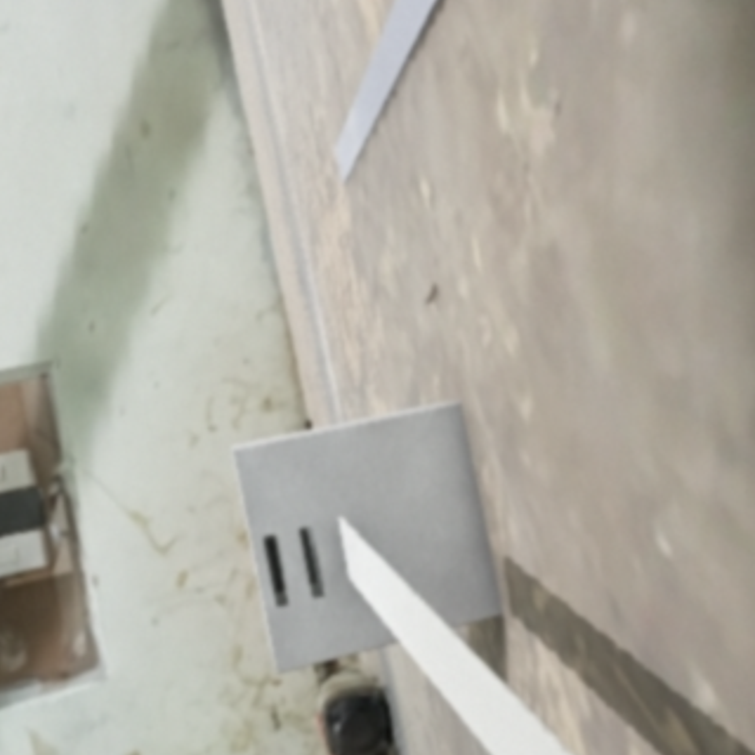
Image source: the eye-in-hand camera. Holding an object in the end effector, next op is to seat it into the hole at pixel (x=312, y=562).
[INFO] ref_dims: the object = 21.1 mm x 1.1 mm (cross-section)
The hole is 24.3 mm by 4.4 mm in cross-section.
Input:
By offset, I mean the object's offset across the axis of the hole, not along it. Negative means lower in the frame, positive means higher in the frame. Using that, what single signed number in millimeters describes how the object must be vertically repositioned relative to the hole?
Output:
-8 mm
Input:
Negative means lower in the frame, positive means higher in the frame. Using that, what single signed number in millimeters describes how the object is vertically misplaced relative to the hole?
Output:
+8 mm
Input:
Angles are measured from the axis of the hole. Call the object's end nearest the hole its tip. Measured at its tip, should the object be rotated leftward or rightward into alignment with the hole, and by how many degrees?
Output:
Rightward, 7°
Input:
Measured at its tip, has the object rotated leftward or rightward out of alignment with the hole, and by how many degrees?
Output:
Leftward, 7°
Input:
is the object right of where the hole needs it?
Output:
yes
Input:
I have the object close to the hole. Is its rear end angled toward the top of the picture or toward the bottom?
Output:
Bottom
